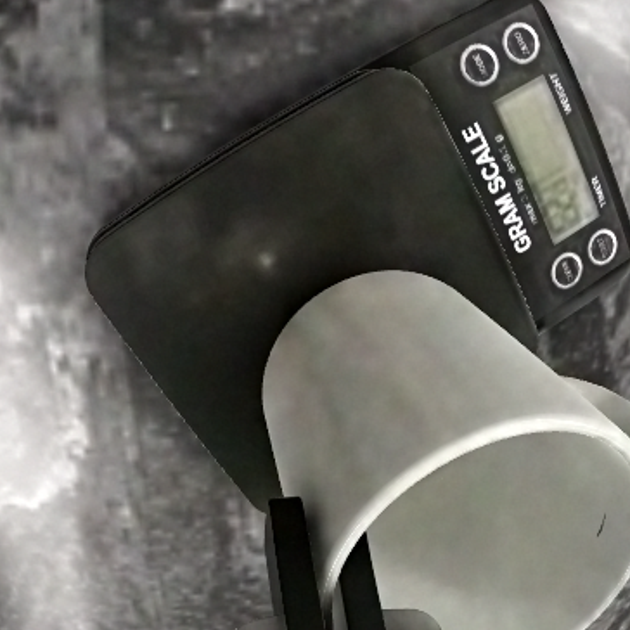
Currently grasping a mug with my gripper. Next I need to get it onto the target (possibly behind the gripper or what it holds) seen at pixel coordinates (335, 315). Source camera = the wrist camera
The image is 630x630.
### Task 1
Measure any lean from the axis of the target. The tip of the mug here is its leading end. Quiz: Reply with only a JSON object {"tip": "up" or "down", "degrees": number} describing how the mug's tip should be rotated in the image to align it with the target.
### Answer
{"tip": "down", "degrees": 2}

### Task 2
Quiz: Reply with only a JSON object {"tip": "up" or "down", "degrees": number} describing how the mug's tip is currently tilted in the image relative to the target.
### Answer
{"tip": "up", "degrees": 2}

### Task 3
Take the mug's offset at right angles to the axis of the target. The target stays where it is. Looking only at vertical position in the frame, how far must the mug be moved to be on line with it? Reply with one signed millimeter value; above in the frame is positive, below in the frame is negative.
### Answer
+20.2 mm

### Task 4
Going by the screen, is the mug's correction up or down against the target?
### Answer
The correction is up on the screen.

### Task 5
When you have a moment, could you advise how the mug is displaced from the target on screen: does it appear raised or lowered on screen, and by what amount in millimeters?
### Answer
Lowered, 20.2 mm

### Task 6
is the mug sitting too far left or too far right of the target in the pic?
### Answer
too far right

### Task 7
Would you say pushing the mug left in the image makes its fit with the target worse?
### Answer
No

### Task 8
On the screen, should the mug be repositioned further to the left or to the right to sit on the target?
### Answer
It should be repositioned further to the left.
